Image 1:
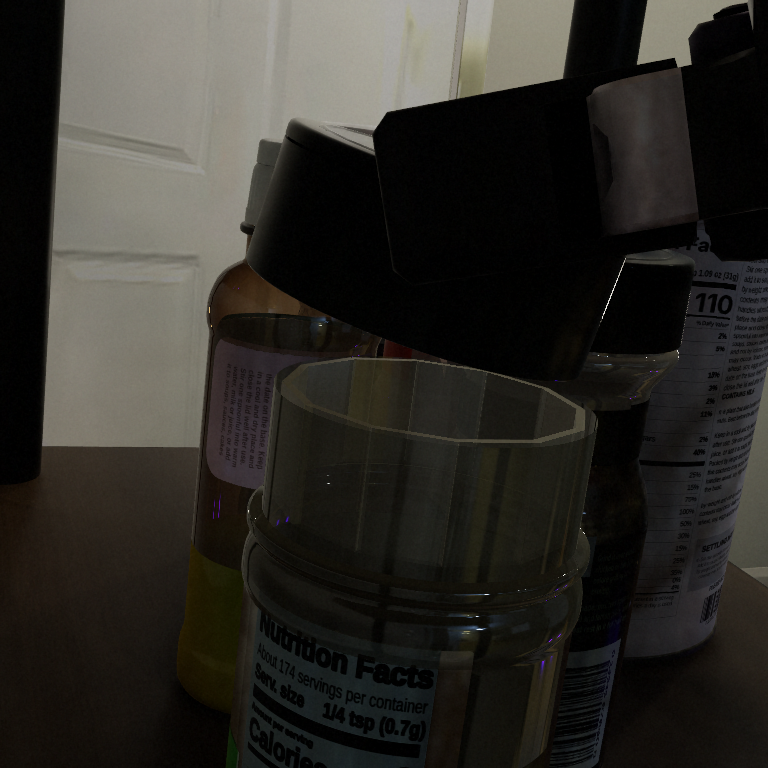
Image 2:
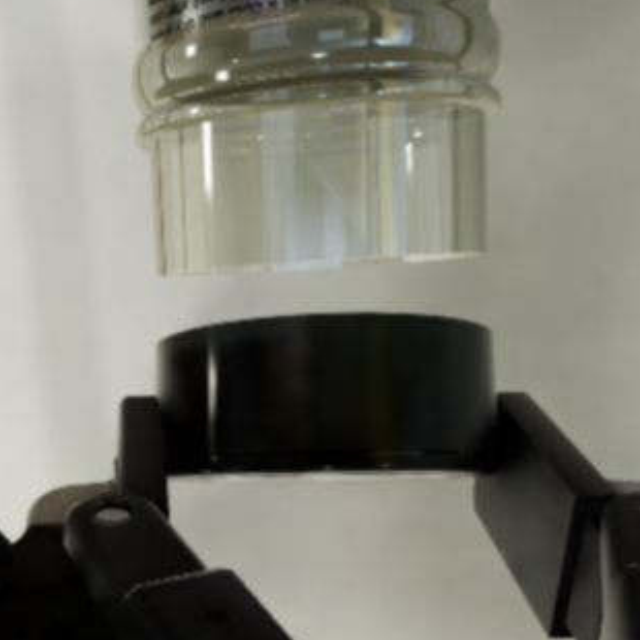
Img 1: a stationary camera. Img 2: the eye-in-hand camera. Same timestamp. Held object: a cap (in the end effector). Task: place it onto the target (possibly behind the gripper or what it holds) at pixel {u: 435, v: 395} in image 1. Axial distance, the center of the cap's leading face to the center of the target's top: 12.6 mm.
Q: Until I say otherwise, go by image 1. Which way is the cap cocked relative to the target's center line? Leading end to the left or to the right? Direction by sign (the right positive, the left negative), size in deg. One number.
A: -12

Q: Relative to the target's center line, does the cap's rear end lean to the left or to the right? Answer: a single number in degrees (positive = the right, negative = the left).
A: +12

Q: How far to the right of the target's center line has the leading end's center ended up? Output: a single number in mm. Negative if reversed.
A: -5.0

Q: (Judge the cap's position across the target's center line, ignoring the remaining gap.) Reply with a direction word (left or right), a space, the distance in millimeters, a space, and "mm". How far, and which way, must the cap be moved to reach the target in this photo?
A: right 5.0 mm
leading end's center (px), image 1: (414, 312)
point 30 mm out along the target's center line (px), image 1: (461, 204)
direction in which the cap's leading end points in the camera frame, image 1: [-0.33, 0.91, 0.24]
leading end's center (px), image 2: (318, 344)
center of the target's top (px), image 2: (317, 265)
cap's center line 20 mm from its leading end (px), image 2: (321, 465)
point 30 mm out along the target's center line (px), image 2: (323, 453)
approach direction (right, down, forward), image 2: [-0.06, -0.99, -0.12]
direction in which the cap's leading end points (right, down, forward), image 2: [-0.01, -1.00, 0.08]
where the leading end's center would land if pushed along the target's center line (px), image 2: (315, 266)
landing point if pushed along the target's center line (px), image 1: (403, 390)

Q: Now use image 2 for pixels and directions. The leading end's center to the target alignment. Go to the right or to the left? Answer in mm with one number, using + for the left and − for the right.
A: -0.3

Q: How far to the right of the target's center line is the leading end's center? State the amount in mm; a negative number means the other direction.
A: -0.3

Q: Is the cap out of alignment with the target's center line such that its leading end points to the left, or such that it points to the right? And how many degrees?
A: right, 1°
